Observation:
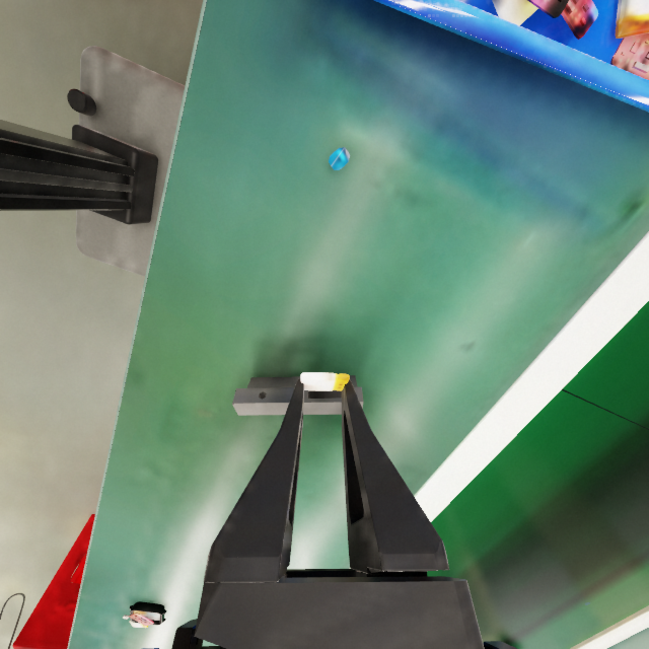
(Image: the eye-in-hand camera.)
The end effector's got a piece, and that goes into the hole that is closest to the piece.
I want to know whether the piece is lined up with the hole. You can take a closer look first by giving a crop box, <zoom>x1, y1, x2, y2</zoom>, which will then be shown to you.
<zoom>260, 310, 390, 440</zoom>
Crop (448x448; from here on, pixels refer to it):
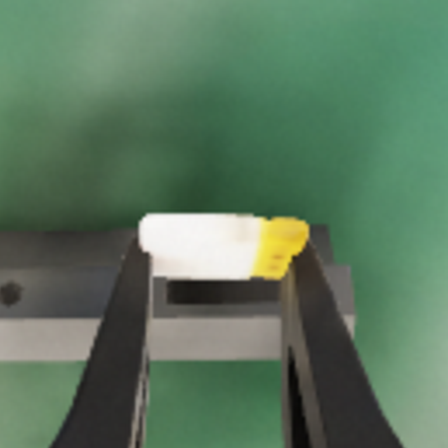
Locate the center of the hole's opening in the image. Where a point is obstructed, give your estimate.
[227, 291]
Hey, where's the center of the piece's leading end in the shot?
[217, 269]
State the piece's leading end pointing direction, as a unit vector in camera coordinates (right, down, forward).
[-0.05, 0.49, 0.87]
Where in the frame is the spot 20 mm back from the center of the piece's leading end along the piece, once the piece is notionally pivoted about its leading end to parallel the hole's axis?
[214, 195]
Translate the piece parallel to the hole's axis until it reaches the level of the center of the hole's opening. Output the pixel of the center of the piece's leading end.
[221, 361]
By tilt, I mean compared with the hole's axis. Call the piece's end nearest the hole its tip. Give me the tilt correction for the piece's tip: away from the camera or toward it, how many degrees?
Toward the camera, 15.1°
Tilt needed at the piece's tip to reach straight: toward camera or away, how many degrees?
Toward, 15.1°
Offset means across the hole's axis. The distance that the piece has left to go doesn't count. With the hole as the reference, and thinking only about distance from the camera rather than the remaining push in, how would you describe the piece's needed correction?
Further from the camera
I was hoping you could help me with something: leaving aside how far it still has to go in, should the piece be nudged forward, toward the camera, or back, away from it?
back
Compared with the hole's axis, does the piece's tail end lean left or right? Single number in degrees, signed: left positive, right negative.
-3.7
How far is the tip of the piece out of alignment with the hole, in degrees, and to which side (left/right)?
3.7 degrees, left
